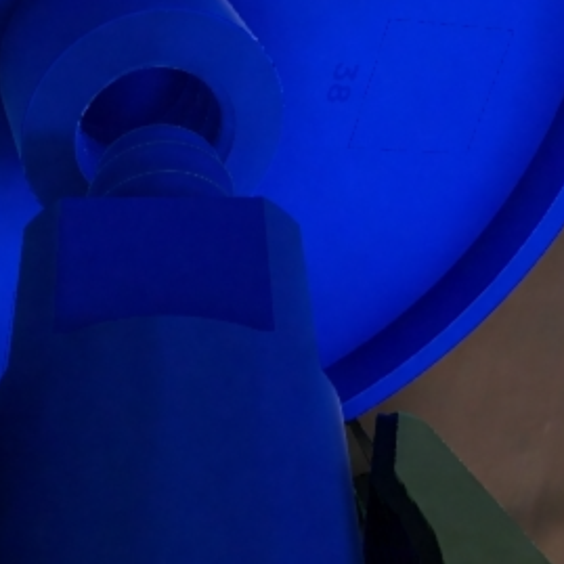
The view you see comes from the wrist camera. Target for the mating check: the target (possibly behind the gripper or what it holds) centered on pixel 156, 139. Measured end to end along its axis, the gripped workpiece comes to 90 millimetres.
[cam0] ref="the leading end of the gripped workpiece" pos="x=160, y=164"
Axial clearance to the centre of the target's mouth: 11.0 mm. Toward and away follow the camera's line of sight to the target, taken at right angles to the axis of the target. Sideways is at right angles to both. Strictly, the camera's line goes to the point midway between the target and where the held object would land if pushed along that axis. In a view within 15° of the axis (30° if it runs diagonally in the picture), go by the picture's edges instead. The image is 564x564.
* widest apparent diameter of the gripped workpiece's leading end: 117 px
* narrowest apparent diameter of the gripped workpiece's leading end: 89 px
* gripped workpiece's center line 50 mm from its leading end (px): x=164, y=436
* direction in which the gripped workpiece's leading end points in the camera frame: [-0.02, -0.74, 0.68]
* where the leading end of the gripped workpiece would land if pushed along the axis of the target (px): x=143, y=129
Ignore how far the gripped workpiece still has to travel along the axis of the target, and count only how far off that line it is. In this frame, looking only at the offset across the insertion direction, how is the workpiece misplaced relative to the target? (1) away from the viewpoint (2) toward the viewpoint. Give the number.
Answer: 2
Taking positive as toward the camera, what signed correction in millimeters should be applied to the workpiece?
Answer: -3 mm
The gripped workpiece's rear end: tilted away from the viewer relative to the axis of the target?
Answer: yes
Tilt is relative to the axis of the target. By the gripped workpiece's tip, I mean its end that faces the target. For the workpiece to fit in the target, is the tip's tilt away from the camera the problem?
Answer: No
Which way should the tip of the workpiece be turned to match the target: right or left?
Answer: Left
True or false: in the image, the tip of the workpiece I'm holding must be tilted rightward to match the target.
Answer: False
